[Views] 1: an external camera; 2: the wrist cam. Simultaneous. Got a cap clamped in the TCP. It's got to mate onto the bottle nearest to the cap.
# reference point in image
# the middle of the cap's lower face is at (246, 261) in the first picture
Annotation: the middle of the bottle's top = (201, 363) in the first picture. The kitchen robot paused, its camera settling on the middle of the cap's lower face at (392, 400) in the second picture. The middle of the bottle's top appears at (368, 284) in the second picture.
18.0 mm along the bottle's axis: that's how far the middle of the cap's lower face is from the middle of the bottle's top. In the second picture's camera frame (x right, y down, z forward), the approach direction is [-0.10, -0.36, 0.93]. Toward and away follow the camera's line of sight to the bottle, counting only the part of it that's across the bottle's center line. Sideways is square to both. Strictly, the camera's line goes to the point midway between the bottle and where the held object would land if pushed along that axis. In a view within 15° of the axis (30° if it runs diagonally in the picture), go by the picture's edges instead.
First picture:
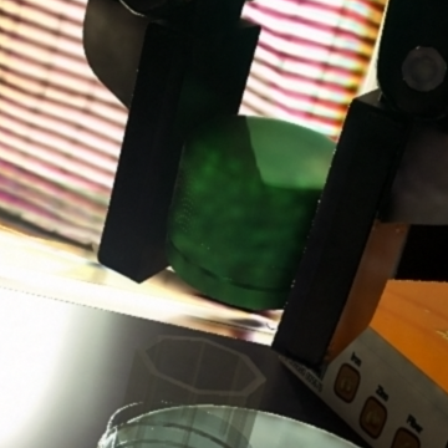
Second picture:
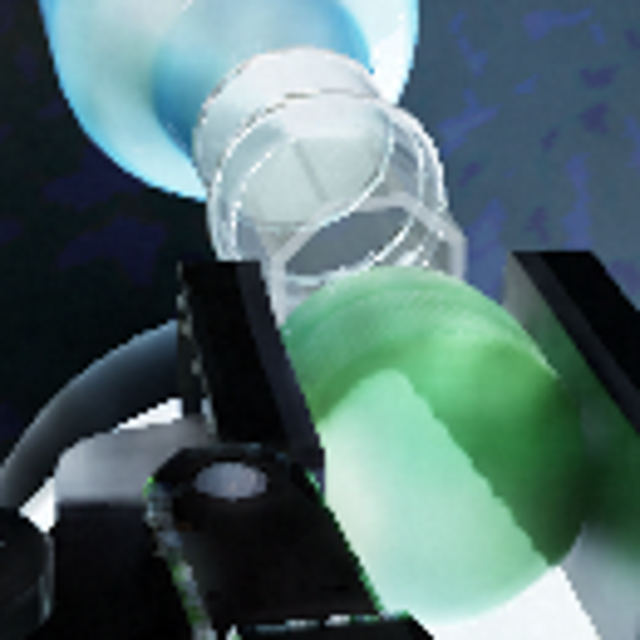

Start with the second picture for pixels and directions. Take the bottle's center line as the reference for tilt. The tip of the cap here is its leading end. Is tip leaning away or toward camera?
away
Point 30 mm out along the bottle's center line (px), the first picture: (248, 181)
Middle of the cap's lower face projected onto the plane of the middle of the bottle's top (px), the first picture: (218, 367)
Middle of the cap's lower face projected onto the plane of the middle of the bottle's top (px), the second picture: (343, 298)
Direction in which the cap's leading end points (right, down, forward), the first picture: [-0.16, 0.84, 0.53]
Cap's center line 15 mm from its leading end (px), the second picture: (430, 468)
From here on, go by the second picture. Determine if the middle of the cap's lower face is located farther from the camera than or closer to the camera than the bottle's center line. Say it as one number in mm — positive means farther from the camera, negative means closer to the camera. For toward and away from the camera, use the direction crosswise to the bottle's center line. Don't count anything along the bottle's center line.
0.1
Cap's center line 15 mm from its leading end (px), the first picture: (268, 173)
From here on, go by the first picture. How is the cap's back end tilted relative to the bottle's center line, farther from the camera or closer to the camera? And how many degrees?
Closer, 13°
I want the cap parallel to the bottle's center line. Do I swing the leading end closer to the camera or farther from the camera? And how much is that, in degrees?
Closer, 13°
